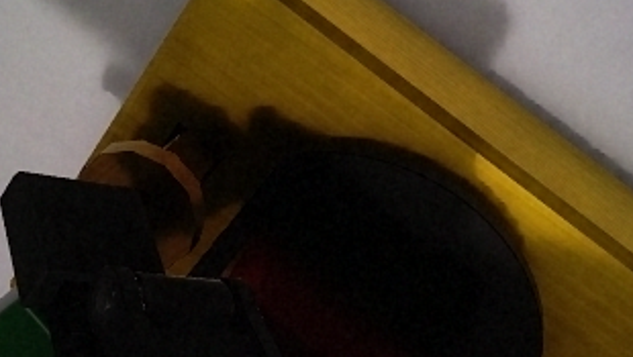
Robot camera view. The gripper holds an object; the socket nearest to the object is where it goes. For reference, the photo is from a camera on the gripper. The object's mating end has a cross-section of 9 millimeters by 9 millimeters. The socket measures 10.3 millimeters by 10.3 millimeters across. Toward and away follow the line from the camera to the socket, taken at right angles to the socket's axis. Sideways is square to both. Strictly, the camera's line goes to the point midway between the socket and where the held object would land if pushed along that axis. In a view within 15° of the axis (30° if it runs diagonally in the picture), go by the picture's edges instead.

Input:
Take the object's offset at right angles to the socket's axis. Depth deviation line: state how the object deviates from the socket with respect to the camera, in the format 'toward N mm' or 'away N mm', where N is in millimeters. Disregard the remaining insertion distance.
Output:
toward 3.2 mm
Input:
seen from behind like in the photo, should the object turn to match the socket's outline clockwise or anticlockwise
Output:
anticlockwise
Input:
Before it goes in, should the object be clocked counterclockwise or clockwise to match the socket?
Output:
counterclockwise
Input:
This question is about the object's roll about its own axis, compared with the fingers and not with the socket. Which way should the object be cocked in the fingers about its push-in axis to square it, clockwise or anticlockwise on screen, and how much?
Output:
anticlockwise, 12°
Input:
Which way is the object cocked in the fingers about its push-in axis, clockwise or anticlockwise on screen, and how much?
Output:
clockwise, 12°
